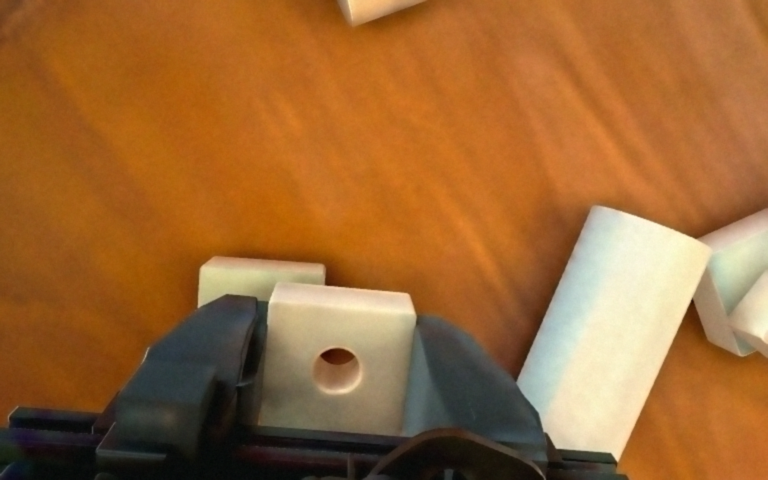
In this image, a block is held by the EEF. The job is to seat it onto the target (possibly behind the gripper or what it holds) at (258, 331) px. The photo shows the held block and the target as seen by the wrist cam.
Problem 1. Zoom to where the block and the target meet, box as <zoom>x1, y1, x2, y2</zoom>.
<zoom>40, 10, 510, 480</zoom>
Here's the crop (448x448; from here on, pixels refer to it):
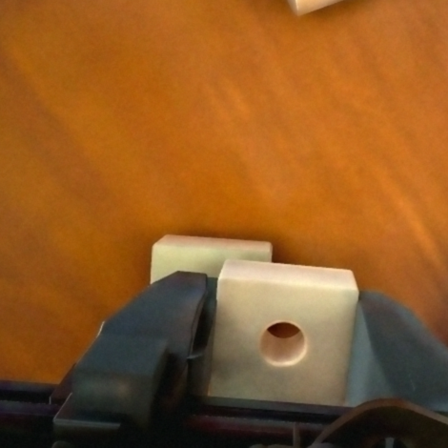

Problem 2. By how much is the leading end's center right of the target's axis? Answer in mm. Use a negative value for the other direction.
+19.0

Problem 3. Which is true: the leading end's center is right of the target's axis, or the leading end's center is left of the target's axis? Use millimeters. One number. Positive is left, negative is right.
-19.0

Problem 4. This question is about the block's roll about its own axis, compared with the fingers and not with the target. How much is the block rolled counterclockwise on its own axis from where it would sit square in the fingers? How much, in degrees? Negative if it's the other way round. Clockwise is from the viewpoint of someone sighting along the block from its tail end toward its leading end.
0

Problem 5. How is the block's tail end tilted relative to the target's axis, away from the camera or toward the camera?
away

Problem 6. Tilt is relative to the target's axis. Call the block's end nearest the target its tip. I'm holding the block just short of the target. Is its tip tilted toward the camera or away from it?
Toward the camera.
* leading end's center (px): (284, 320)
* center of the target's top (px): (208, 306)
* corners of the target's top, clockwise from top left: (151, 242), (272, 251), (263, 367), (145, 360)
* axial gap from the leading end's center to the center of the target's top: 3.4 mm
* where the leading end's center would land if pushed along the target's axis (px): (283, 316)
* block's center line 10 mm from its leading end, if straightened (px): (284, 332)
